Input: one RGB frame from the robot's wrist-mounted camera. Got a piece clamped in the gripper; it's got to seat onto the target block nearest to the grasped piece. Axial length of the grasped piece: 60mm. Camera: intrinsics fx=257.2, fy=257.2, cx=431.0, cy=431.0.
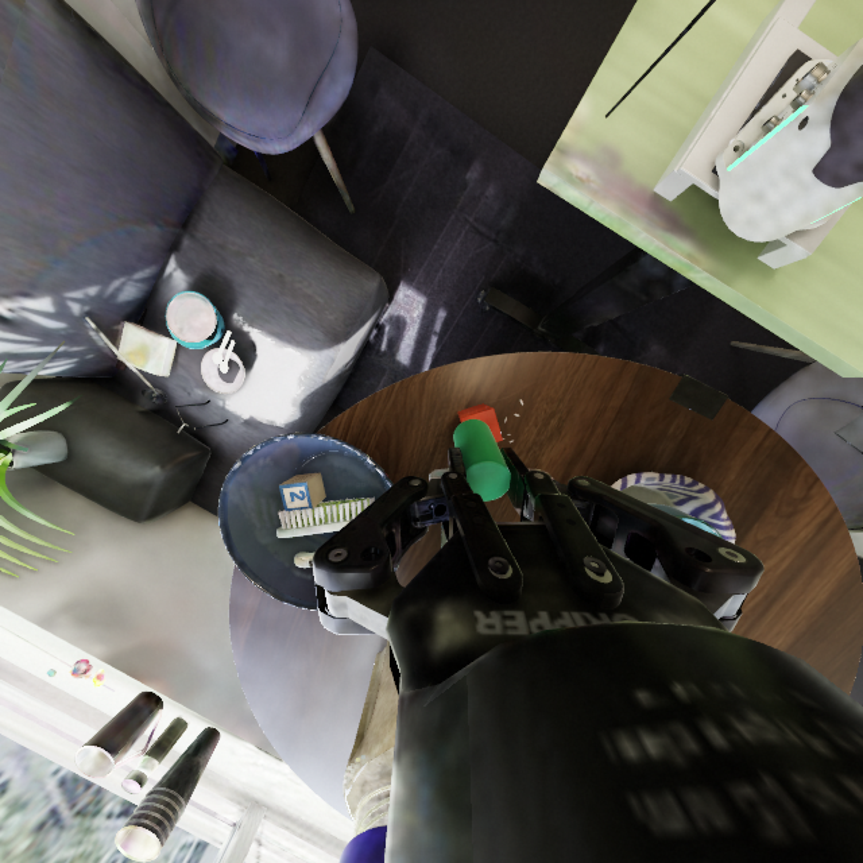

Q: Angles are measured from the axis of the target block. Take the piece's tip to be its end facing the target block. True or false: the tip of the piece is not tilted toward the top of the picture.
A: False
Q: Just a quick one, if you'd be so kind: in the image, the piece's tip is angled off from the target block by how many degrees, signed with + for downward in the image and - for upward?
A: -17°
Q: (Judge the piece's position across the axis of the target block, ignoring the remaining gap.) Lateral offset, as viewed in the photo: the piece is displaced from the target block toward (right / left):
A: Left
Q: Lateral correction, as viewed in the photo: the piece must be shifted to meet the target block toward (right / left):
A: Right
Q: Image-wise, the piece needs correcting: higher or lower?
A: Higher
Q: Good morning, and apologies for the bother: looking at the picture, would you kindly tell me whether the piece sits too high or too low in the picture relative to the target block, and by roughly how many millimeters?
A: Too low, by 2 mm
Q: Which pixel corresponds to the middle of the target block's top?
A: (481, 429)
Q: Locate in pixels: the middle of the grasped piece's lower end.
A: (472, 435)
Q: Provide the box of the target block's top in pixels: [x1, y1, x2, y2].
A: [460, 407, 503, 450]
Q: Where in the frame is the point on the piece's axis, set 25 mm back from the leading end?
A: (477, 452)
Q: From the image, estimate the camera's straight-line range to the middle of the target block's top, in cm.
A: 22.0 cm
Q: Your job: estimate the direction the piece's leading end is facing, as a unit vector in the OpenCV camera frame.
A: [0.00, -0.45, 0.89]
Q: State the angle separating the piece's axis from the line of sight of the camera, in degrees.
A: 29
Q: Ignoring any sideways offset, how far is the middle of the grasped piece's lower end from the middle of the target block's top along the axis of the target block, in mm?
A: Hard to tell from nearly end-on: about 0 to 23 mm. A side view would settle it.
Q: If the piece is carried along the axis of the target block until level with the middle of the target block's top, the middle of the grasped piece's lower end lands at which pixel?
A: (470, 431)
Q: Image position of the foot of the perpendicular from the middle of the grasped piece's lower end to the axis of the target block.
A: (484, 432)
